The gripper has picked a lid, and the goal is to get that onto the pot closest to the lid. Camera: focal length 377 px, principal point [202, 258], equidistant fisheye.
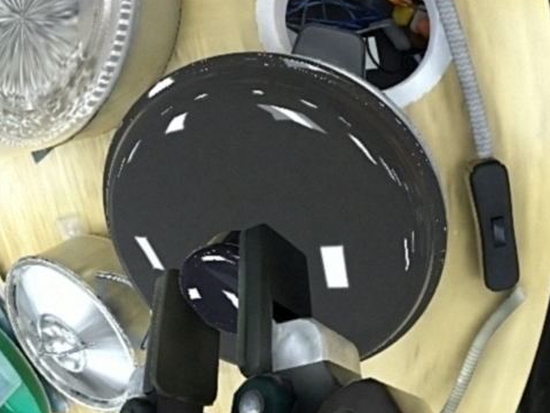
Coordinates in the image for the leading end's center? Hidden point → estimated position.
[257, 243]
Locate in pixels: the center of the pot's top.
[268, 234]
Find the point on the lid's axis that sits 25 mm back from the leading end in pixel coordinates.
[230, 289]
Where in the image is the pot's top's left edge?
[123, 209]
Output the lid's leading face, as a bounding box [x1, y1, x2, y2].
[105, 52, 445, 369]
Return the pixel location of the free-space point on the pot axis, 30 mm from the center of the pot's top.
[238, 271]
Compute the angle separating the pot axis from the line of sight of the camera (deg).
27°
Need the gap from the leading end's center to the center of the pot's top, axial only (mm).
9.6 mm
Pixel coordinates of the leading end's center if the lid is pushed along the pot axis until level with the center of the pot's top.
[265, 233]
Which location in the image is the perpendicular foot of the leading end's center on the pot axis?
[259, 244]
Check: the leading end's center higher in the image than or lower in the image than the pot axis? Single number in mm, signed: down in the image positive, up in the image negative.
-0.1
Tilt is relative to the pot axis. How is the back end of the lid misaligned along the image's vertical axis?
Tilted down
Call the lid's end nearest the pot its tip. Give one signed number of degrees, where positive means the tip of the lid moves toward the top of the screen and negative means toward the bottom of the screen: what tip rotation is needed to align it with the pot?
-8
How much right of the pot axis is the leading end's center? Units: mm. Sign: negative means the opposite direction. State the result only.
-1.0
